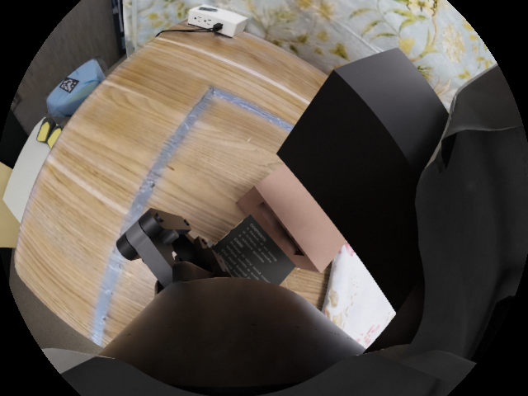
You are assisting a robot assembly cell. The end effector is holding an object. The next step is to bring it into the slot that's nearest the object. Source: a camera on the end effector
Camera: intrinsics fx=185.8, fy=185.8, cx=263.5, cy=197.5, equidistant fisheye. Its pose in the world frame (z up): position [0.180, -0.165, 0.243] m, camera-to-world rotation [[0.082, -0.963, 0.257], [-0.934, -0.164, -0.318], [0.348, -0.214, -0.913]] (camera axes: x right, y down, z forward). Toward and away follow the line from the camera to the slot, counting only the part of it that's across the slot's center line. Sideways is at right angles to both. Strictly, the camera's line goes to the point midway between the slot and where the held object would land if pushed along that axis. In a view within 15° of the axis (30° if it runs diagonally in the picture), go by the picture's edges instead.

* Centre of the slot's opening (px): [279, 230]
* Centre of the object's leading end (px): [269, 242]
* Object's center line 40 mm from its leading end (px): [241, 269]
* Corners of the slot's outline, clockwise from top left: [255, 206], [263, 201], [304, 255], [293, 254]
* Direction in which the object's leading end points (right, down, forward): [0.67, -0.58, 0.46]
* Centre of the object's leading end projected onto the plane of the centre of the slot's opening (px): [281, 231]
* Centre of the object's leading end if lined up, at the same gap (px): [268, 241]
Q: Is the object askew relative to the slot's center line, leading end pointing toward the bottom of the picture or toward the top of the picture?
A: Up
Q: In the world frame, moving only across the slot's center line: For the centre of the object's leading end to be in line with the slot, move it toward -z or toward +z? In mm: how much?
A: Unclear from this view: probably between 5.0 mm -z and 6.0 mm +z. A closer look or another angle would help.
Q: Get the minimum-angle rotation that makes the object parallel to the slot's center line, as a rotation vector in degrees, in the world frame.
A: [-2, -2, -2]
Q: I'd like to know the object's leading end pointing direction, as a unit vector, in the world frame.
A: [0.73, -0.68, -0.06]
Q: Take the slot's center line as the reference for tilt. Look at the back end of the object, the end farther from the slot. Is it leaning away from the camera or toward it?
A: Toward it
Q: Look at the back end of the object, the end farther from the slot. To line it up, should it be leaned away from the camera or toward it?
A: Away
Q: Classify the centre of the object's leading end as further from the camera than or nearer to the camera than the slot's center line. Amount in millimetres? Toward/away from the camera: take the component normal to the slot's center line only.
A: Unclear from this view: somewhere between 13.0 mm nearer and 0.0 mm. I'd look again from closer, or from another side.
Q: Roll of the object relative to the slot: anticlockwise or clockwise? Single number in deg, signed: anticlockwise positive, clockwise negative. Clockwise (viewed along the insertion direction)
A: 3
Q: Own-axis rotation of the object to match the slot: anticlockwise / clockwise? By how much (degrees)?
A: Clockwise, 3 deg
